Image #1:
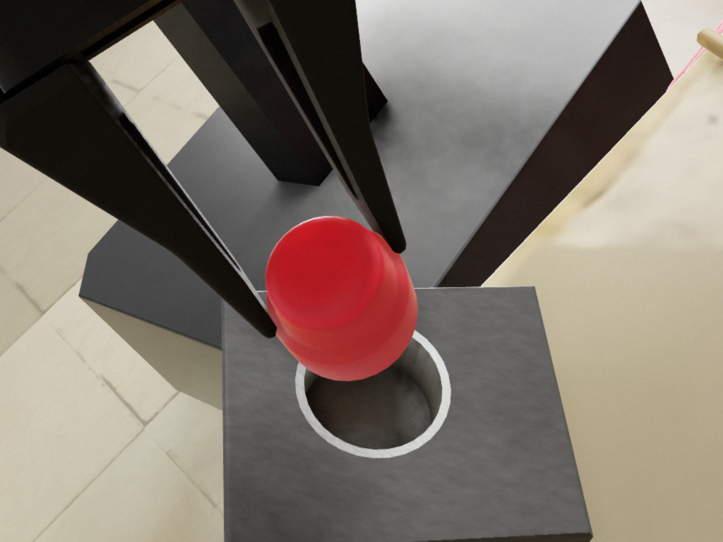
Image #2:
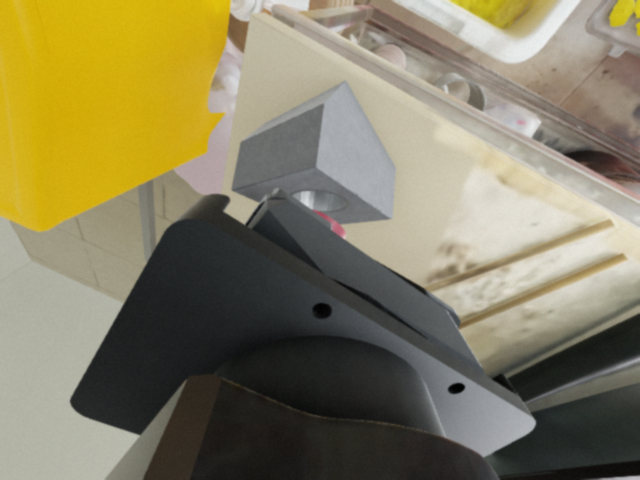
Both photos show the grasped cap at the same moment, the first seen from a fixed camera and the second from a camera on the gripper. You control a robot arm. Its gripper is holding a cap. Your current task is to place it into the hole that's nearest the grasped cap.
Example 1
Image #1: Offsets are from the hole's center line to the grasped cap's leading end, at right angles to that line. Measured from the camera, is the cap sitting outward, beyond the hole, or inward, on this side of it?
Outward

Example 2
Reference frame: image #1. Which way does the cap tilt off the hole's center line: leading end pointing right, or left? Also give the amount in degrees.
right, 13.0°

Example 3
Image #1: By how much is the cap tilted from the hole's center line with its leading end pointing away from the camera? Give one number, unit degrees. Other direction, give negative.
17.3

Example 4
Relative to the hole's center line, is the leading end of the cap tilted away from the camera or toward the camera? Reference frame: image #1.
away
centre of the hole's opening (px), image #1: (373,384)
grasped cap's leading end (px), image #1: (349,313)
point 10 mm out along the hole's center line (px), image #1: (377,363)
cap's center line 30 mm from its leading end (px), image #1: (323,268)
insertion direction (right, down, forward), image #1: [-0.10, 0.59, 0.80]
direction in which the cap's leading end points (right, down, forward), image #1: [0.18, 0.36, 0.92]
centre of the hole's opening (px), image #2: (318,202)
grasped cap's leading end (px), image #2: (320,223)
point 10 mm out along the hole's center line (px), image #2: (316,216)
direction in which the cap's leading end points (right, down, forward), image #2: [0.46, -0.84, 0.28]
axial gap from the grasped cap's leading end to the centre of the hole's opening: 17.6 mm
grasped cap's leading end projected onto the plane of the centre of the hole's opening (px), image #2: (323,195)
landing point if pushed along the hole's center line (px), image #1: (343,351)
